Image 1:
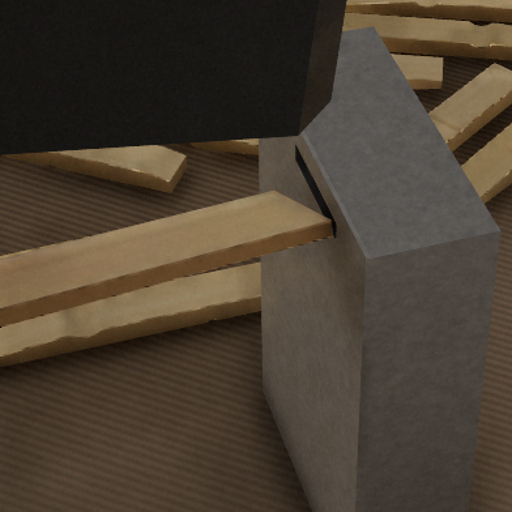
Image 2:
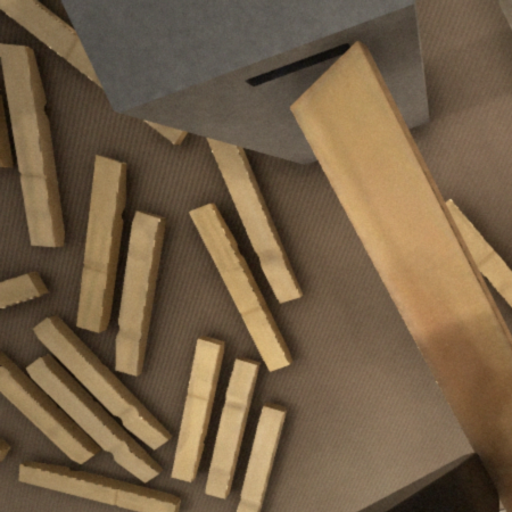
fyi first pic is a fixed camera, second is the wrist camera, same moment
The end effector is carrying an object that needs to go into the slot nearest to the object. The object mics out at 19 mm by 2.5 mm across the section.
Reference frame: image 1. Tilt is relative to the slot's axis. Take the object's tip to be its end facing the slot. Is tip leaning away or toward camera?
away
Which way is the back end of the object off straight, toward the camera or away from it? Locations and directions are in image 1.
Toward the camera, by 10°.
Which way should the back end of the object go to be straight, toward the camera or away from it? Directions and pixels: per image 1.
Away from the camera, by 10°.
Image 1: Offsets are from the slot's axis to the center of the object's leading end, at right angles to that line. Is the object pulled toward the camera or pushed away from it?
pulled
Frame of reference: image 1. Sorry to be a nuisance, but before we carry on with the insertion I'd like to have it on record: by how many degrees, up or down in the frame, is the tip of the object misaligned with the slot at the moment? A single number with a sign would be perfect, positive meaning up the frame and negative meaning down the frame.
+3°
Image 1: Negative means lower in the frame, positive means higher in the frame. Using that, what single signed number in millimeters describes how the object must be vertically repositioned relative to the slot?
+2.8 mm
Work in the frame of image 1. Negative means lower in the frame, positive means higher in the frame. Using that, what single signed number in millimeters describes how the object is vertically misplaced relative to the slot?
-2.8 mm
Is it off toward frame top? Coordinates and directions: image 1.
No
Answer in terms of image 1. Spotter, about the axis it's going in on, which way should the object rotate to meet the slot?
Clockwise
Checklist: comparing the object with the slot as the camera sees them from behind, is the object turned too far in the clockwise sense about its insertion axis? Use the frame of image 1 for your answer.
No
